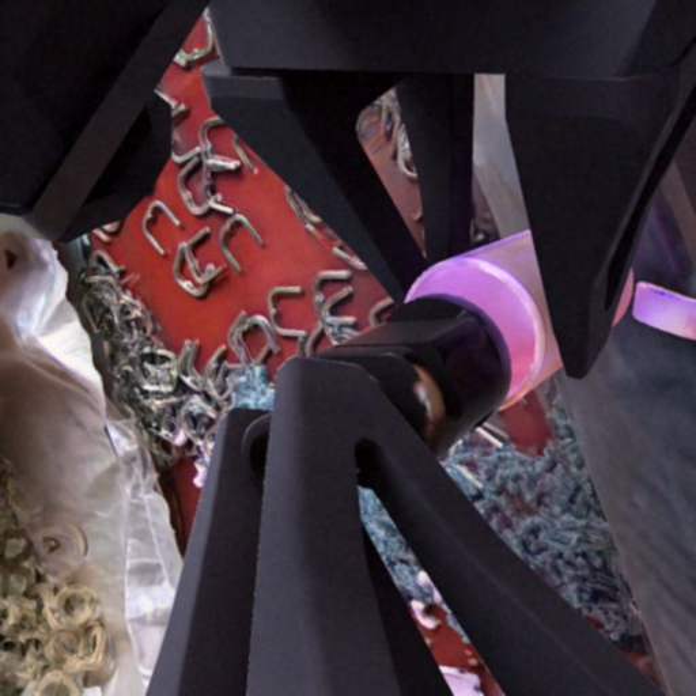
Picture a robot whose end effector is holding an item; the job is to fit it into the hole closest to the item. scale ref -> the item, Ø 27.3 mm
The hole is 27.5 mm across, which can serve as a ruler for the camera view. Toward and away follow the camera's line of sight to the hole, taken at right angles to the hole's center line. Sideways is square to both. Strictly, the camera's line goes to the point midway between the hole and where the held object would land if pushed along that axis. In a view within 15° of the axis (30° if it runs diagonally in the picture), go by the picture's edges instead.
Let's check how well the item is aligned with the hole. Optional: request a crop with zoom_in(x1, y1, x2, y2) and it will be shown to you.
zoom_in(350, 220, 620, 490)
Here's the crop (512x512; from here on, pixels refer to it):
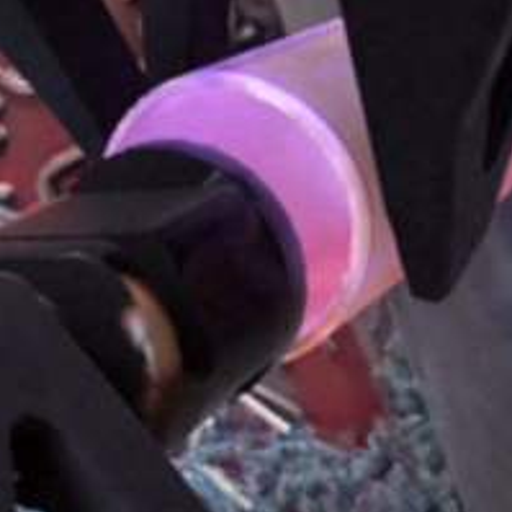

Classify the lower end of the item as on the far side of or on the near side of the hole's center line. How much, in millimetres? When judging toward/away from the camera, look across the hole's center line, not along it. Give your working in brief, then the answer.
Leading end at (185, 267), hole at (222, 223)
Gap along the axis ≈ 3.7 mm
Pushed straight in, it lands at (202, 257)
Its miss has a component of 33.7 px to the far side
Scale that way ≈ 8.25 px/mm
Offset = 33.7 / 8.25 = 4.1 mm
Answer: Far side, 4.1 mm

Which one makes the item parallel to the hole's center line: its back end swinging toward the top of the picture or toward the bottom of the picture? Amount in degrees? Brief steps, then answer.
Leading end at (185, 267)
20 mm back along its center line: (86, 329)
If it were straight, that would be at (82, 326)
The difference has a component of 4.5 px toward the bottom of the picture
At about 10.9 px/mm, that's 4.5 / 10.9 = 0.4 mm
Its back end leans asin(0.4 / 20) = 1° that way, so its leading end points toward the top of the picture
Answer: Up, 1°

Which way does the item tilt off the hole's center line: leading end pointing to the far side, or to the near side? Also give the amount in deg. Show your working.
If it were straight, the item would be seen about 33° from end-on
It's seen about 32° from end-on
Its back end leans 33 - 32 = 1° to the near side, so its leading end points to the far side
Answer: Far side, 1°

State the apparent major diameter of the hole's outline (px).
272 px

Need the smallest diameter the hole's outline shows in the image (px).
232 px

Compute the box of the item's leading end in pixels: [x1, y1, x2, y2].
[72, 136, 310, 393]

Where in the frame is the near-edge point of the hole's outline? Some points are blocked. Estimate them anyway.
(330, 162)

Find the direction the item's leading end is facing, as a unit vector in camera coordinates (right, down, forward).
[0.56, -0.27, 0.79]
